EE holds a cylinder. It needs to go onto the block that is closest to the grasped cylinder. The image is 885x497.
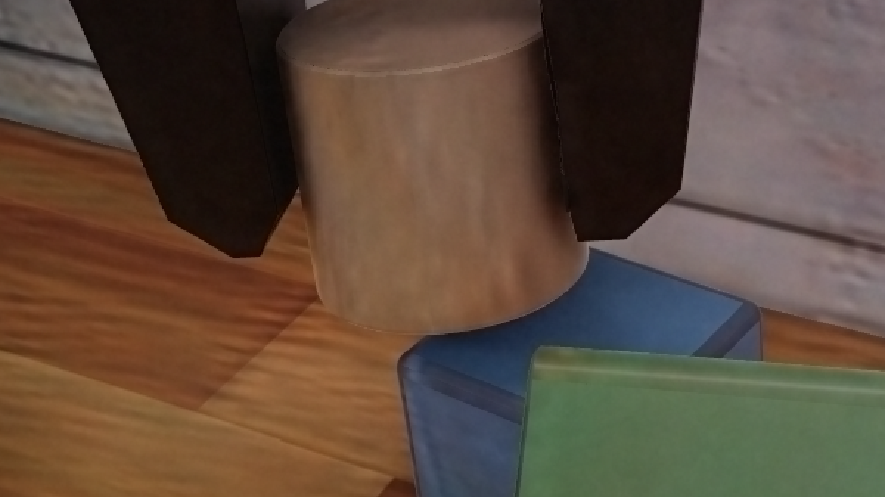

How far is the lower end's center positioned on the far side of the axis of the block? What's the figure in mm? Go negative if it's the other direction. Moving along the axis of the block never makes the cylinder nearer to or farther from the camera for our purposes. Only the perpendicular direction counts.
+2.0
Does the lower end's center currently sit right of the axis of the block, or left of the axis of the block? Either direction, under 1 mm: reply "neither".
Left
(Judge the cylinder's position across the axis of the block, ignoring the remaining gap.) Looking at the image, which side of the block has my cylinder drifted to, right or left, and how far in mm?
Left, 12.8 mm
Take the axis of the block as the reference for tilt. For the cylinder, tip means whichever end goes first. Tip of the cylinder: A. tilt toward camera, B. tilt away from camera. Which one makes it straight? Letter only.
B
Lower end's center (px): [454, 271]
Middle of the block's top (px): [579, 328]
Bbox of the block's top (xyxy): [389, 228, 764, 448]
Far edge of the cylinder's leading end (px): [451, 215]
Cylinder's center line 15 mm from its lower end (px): [436, 143]
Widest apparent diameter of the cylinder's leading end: 274 px
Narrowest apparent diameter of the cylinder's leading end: 119 px
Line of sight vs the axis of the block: 53.4°
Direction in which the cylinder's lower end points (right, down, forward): [0.08, 0.92, 0.39]
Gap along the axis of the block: 8.2 mm
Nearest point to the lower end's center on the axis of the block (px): [573, 267]
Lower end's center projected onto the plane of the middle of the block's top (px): [462, 332]
